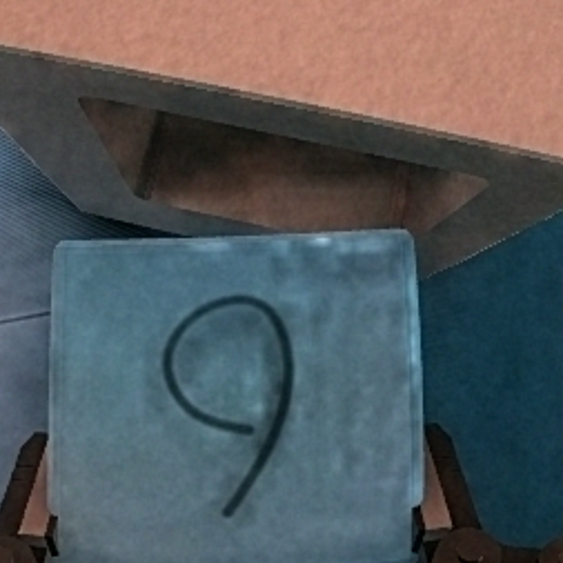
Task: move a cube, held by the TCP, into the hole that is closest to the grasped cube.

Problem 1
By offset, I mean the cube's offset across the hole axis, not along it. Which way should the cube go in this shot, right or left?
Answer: It should go right.
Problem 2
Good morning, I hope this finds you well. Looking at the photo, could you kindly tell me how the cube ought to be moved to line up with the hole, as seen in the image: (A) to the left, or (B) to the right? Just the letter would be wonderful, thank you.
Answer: B
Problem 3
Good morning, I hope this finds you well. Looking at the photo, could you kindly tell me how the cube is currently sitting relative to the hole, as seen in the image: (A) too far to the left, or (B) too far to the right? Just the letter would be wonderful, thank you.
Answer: A
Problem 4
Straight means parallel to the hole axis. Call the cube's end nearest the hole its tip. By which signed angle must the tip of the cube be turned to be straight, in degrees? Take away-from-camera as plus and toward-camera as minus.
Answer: +3.6°
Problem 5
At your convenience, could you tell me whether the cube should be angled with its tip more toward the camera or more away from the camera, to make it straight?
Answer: Away
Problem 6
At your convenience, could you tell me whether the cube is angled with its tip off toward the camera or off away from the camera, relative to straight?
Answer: Toward
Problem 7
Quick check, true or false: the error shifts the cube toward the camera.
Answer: False
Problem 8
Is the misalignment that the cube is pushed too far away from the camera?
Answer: Yes
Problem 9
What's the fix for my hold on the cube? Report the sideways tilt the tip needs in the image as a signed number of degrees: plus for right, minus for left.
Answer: 14.7°
